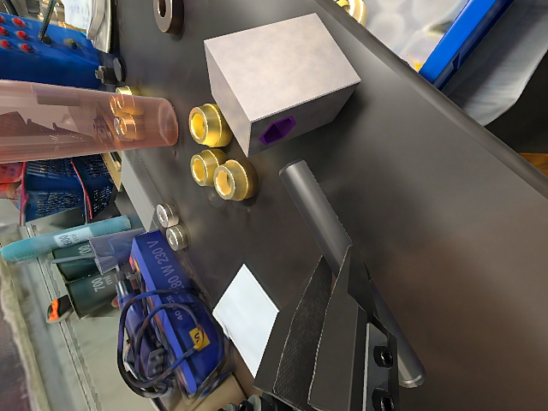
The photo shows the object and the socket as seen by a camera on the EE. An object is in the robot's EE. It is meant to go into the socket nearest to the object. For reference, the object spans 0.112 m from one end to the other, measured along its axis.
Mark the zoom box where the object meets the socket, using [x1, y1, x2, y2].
[150, 100, 360, 310]
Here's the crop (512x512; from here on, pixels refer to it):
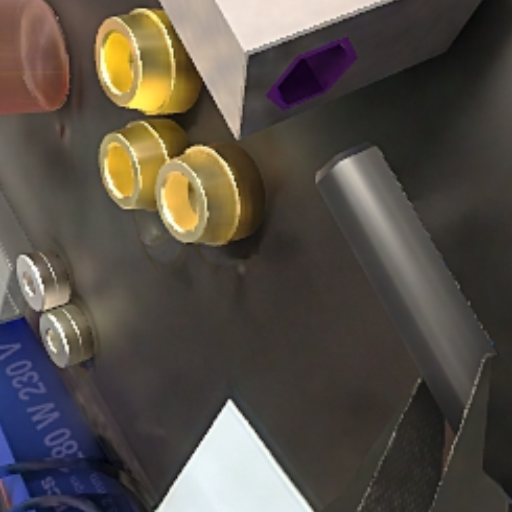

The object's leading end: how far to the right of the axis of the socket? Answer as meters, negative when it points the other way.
-0.0032

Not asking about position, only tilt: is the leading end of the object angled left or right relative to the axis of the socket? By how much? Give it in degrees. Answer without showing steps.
right, 1°
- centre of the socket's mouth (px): [312, 76]
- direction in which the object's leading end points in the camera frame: [-0.47, -0.87, 0.14]
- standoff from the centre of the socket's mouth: 0.0198 m
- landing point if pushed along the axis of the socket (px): [300, 84]
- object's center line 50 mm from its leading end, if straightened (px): [466, 368]
